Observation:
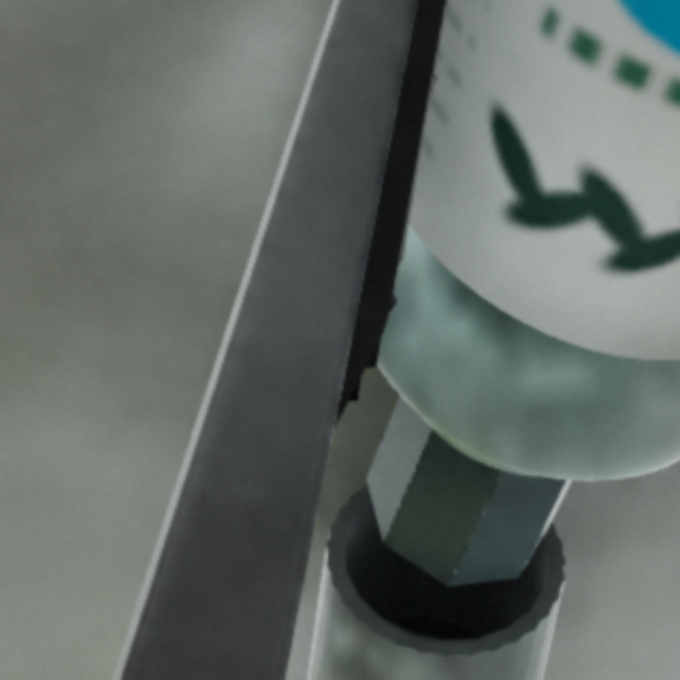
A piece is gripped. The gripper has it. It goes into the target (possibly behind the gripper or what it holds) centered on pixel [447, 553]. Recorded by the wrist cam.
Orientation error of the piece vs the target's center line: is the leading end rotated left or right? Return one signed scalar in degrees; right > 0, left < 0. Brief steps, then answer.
Leading end at [458, 502]
50 mm back along its center line: [618, 135]
If it were straight, that would be at [534, 84]
The difference has a component of 89.4 px right
At about 11.12 px/mm, that's 89.4 / 11.12 = 8.0 mm
Its tail end leans asin(8.0 / 50) = 9° that way, so its leading end points left
So: -9

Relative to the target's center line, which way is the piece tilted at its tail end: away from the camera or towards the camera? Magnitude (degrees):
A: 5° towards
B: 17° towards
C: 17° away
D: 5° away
A

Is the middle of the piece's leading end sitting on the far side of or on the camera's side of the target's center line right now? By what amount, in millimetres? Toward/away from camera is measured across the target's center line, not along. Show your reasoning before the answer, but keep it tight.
Leading end at [458, 502], target at [447, 553]
Gap along the axis ≈ 5.0 mm
Pushed straight in, it lands at [451, 539]
Its miss has a component of 14.8 px away from the camera
Scale that way ≈ 7.63 px/mm
Offset = 14.8 / 7.63 = 1.9 mm
So: far side, 1.9 mm
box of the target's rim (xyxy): [346, 475, 548, 640]
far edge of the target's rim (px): [461, 477]
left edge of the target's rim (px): [345, 535]
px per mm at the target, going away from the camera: 7.7
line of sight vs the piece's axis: 41°
